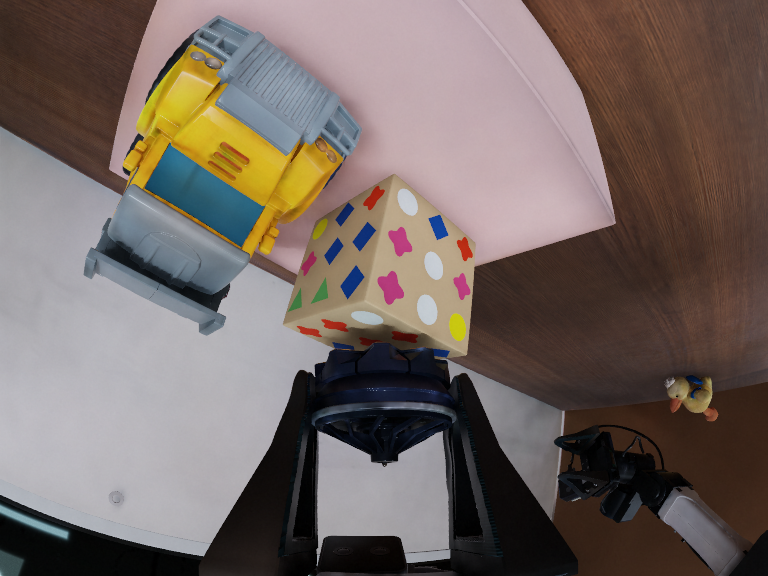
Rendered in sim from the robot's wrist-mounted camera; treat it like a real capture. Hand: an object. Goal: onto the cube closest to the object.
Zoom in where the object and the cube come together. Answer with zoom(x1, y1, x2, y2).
zoom(190, 166, 600, 576)
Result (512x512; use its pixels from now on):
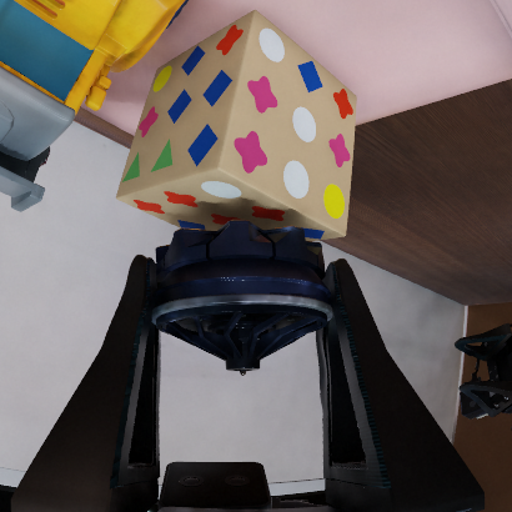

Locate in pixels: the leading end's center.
(238, 247)

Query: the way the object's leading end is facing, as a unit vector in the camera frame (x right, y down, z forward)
[-0.02, -0.85, 0.52]

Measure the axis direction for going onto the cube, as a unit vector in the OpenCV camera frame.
[0.18, -0.88, 0.44]

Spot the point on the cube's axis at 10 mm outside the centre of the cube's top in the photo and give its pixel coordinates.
(220, 250)

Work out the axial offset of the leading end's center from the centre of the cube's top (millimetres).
10.0 mm

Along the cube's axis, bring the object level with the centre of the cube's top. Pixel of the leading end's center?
(244, 217)

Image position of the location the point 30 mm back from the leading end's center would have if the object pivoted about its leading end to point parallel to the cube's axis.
(219, 346)

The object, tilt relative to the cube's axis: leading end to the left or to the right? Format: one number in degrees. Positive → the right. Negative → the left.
-11

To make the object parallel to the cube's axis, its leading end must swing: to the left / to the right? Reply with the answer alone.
right

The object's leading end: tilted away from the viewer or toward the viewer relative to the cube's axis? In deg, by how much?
away, 6°

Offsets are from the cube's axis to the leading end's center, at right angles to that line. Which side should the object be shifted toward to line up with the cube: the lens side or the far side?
the far side
